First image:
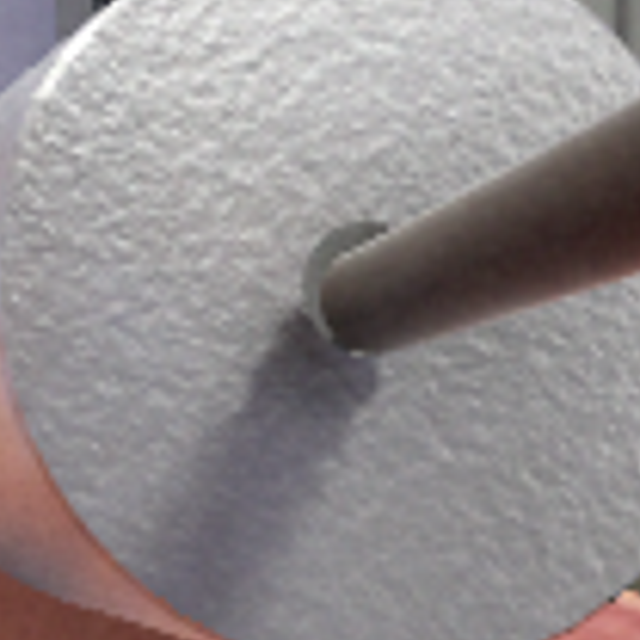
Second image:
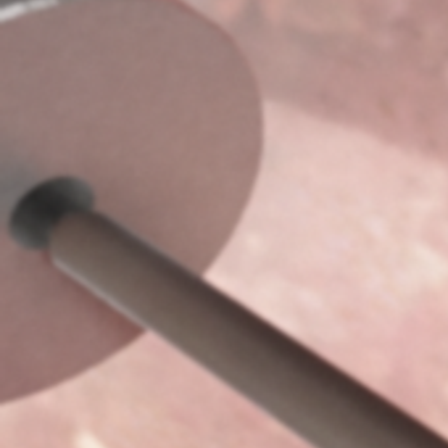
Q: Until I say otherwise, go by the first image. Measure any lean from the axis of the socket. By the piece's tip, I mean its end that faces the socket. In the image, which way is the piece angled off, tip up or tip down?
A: Tip down
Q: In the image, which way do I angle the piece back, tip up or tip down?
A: Tip up
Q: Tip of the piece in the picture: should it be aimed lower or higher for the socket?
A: higher
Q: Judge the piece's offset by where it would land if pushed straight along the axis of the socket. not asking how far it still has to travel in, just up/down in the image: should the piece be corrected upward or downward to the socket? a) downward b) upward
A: b
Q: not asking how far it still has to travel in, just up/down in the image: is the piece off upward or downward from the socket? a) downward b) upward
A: a
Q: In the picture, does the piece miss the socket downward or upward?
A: It misses downward in the picture.
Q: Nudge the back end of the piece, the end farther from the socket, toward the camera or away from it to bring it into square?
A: Toward the camera
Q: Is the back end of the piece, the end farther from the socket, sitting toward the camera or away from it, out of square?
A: Away from it
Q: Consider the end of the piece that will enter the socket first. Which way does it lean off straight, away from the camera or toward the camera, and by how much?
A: Toward the camera, 4°
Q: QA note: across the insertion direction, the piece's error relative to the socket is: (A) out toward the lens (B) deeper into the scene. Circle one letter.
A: A
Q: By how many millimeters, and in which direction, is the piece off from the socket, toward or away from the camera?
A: 1 mm toward the camera
